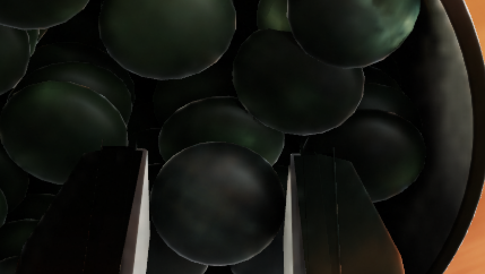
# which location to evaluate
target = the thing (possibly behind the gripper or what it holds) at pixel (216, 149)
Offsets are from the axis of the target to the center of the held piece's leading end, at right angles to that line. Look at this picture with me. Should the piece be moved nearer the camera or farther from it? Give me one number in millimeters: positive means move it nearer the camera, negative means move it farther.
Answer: +2.0 mm
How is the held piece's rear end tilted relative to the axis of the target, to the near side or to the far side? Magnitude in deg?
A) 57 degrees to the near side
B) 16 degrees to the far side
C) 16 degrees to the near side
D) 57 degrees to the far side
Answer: C
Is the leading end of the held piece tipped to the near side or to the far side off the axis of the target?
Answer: far side
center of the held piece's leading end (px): (218, 199)
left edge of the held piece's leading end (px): (150, 197)
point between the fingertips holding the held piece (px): (218, 178)
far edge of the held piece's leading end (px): (216, 258)
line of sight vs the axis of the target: 40 degrees
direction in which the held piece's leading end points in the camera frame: [-0.07, -0.40, 0.91]
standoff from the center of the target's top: 9.8 mm
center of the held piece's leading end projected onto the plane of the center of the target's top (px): (219, 158)
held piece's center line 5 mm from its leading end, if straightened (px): (217, 221)
